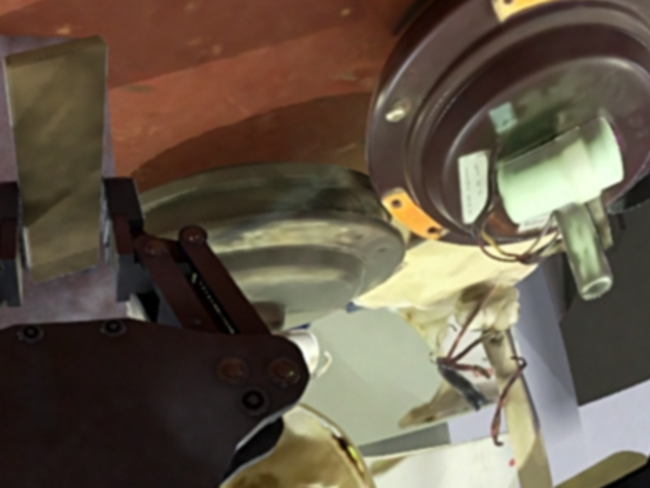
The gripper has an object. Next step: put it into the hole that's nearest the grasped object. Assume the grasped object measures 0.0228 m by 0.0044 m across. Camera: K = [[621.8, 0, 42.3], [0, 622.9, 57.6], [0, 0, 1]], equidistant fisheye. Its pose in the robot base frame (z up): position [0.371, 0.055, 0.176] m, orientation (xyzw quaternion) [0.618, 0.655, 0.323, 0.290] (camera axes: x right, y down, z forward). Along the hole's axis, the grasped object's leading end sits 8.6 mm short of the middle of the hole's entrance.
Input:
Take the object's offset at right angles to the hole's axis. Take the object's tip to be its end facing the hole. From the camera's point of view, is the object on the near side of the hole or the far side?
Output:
The near side.
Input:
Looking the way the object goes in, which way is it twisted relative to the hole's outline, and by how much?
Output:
Counterclockwise, 15°
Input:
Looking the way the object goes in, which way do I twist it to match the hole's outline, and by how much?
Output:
Clockwise, 15°
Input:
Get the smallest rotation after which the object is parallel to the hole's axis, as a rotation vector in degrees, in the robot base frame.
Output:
[0, 10, -6]
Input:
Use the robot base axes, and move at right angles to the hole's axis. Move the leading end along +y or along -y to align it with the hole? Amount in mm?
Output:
0.1 mm -y
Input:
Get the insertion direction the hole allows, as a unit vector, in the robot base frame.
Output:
[1.00, 0.00, 0.00]
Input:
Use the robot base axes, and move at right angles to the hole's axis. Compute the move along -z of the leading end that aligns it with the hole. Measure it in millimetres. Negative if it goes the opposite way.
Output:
4.3
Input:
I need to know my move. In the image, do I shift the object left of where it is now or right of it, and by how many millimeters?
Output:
Left of it, 1.3 mm
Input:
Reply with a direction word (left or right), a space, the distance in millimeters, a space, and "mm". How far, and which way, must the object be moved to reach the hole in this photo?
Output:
left 1.3 mm
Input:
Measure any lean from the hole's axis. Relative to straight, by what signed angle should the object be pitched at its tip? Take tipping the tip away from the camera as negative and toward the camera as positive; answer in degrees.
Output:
-8°
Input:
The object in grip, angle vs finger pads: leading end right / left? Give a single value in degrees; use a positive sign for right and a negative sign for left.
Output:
1
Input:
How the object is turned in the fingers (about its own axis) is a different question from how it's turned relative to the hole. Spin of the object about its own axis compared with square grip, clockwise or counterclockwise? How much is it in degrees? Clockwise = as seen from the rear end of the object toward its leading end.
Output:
15° counterclockwise
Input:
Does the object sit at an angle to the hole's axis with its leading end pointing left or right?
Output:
Right
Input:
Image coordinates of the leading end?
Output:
(64, 270)
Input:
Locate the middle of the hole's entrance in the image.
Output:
(60, 266)
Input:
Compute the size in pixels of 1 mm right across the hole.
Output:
2.9
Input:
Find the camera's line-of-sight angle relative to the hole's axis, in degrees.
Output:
20
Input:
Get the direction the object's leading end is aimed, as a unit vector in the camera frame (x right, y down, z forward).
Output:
[0.04, 0.75, 0.66]
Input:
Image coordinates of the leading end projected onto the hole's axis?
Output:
(63, 258)
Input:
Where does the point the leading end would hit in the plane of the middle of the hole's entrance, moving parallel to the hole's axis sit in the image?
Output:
(61, 278)
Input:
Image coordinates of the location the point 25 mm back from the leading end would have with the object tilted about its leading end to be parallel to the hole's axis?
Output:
(72, 242)
